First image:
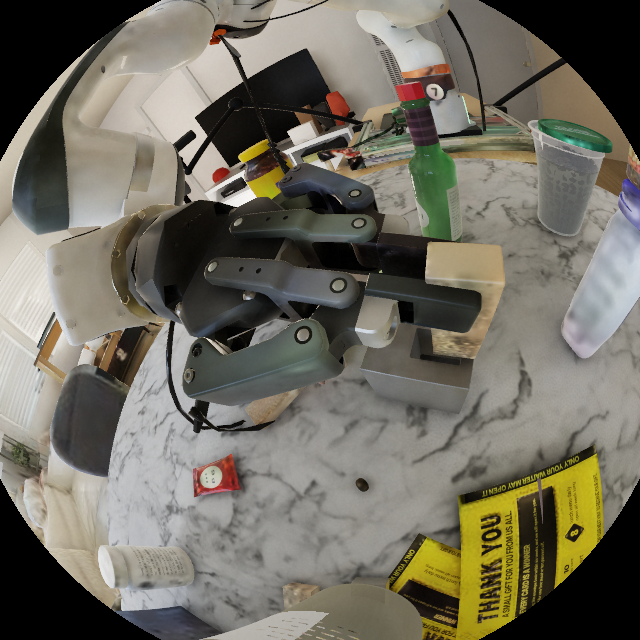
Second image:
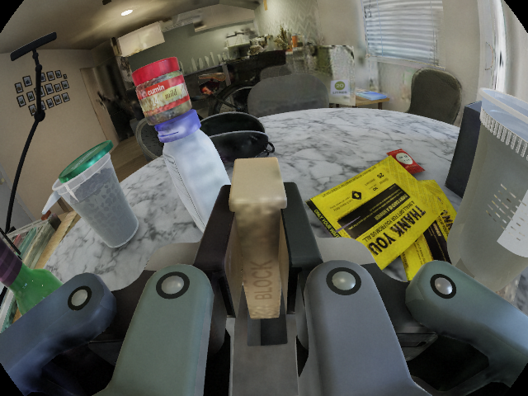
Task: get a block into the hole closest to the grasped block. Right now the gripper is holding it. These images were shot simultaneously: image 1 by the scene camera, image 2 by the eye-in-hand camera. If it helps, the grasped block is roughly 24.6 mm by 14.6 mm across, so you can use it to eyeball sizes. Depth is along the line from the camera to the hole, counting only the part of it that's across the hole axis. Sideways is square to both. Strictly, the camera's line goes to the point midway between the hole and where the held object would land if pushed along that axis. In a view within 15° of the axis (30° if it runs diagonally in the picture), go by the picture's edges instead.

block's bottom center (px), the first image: (455,344)
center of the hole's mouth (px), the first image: (437,345)
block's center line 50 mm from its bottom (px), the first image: (461,301)
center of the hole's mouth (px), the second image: (266,318)
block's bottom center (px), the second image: (263,298)
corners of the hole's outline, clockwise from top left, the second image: (248,295), (283,291), (287,343), (247,346)
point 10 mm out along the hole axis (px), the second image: (262,312)
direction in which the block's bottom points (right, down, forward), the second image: [0.03, 0.81, 0.59]
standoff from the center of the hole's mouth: 3.5 mm
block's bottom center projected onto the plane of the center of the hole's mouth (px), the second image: (264,301)
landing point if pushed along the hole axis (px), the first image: (455,347)

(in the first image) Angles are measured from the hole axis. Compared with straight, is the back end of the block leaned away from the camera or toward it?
Toward the camera

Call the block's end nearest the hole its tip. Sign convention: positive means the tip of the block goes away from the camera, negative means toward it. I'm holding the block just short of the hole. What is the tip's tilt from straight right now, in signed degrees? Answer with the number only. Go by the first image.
9

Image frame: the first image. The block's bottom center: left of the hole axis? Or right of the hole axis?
right

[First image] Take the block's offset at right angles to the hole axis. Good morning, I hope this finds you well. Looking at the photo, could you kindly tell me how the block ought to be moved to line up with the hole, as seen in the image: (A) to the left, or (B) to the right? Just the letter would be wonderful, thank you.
A
